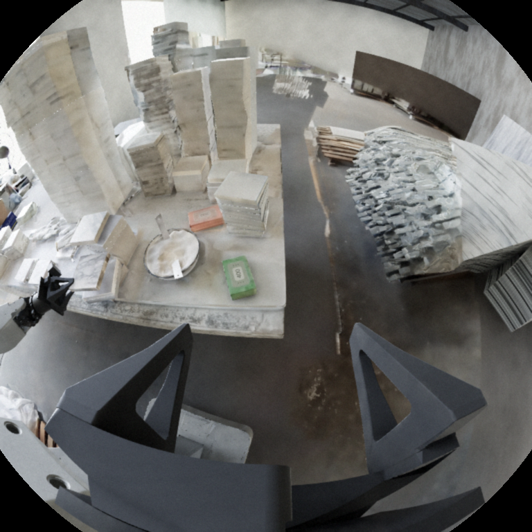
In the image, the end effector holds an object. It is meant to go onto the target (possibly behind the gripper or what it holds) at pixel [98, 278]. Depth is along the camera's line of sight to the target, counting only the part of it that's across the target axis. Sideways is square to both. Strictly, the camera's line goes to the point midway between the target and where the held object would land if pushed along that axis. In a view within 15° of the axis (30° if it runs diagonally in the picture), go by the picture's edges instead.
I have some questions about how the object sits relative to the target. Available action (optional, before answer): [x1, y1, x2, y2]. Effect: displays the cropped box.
[40, 230, 140, 330]
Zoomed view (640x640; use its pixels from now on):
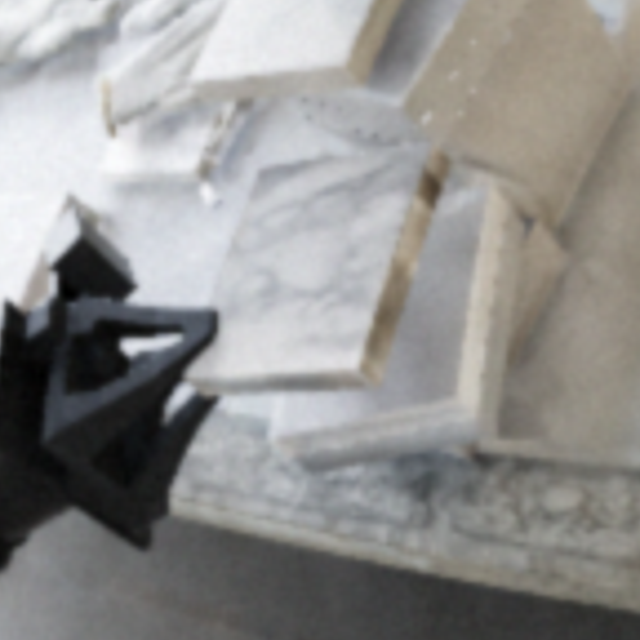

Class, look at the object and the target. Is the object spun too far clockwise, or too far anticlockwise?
clockwise

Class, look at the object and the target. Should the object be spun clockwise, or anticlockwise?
anticlockwise

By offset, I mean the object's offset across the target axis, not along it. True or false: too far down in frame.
True

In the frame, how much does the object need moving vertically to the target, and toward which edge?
6 mm, toward the top edge

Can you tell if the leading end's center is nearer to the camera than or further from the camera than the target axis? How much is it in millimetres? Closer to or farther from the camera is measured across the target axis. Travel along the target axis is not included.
Can't tell exactly from this view: probably between 2 mm nearer and 10 mm further. I'd look again from closer, or from another side.

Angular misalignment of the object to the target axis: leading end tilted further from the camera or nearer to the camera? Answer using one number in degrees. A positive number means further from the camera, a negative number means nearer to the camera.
-1

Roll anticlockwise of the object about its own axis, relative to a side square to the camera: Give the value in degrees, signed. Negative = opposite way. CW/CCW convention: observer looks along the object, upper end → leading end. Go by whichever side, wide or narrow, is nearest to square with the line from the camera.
+32
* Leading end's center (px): (323, 279)
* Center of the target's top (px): (375, 310)
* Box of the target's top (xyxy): [266, 182, 491, 441]
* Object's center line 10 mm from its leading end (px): (309, 265)
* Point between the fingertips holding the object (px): (229, 336)
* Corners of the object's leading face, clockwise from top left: (279, 186), (452, 162), (380, 389), (203, 397)
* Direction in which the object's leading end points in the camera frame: [0.01, 0.56, 0.83]
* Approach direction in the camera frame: [0.00, 0.55, 0.83]
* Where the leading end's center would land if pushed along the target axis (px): (360, 315)
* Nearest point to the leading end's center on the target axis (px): (339, 273)
